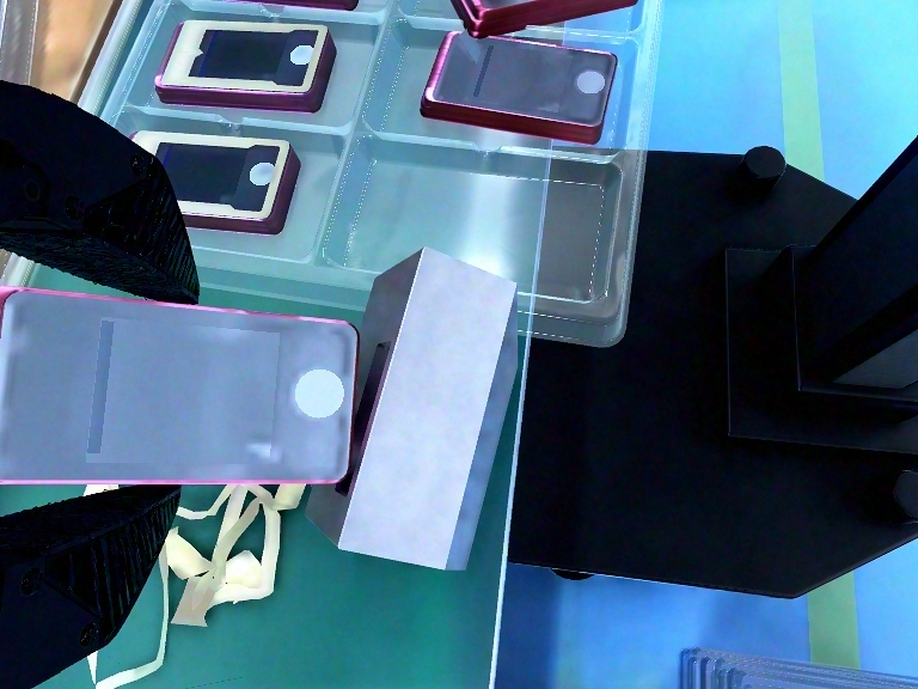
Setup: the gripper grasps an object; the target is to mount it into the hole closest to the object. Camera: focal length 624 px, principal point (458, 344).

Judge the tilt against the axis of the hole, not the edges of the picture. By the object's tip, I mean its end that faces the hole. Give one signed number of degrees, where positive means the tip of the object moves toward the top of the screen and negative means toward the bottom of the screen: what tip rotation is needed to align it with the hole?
-13
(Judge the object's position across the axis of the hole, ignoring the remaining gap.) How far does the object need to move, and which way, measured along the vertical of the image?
3.6 mm toward the bottom
